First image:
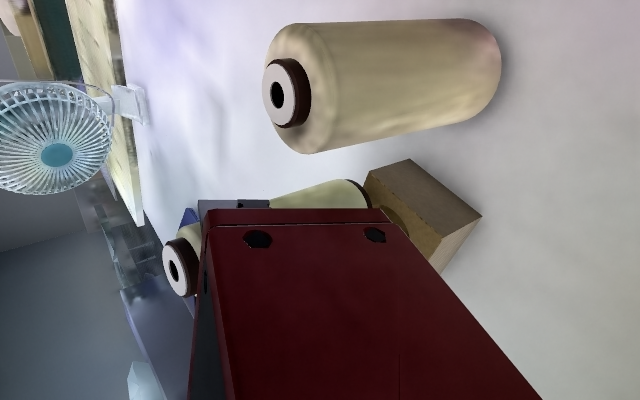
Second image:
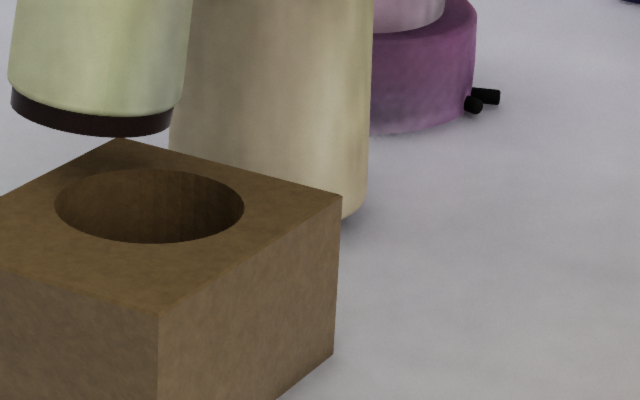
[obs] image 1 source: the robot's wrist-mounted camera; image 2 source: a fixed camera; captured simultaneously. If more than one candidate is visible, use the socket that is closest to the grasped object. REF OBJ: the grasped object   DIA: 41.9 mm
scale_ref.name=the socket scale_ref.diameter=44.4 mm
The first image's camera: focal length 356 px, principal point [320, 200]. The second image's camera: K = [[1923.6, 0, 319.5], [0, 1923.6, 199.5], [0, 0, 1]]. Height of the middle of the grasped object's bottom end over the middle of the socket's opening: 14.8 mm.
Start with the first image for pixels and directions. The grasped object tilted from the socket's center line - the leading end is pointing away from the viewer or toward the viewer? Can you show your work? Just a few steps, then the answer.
If it were straight, the grasped object would be seen about 51° from end-on
It's seen about 44° from end-on
Its back end leans 51 - 44 = 7° toward the viewer, so its leading end points away from the viewer
=> Away
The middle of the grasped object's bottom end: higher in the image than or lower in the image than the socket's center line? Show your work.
Leading end at [349, 207], socket at [384, 235]
Gap along the axis ≈ 14.8 mm
Pushed straight in, it lands at [365, 201]
Its miss has a component of 38.6 px toward the top of the picture
Scale that way ≈ 1.46 px/mm
Offset = 38.6 / 1.46 = 26.4 mm
=> Higher
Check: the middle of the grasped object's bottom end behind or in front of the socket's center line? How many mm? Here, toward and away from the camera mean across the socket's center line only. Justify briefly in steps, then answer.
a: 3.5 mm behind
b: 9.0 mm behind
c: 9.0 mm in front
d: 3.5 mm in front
The first image: leading end at [349, 207], socket at [384, 235]
The second image: leading end at [91, 110], socket at [149, 204]
Let g be the gap along the axis, d the offset away from the first image's camera, and s the offset downward in the first image
s ≈ -26.4 mm
In the first image it looks 12.1 mm out along the axis: 0.75 g + 0.66 d + 0.05 s = 12.1
In the second image it looks 22.5 mm out along the axis: 0.92 g - 0.17 d - 0.36 s = 22.5
Solving: g = 14.8 mm, d = 3.5 mm
=> a
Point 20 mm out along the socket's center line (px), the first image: [363, 245]
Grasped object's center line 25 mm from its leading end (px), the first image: [323, 217]
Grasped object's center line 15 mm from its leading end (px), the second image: [98, 51]
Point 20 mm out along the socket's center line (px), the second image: [151, 124]
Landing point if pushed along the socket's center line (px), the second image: [91, 167]
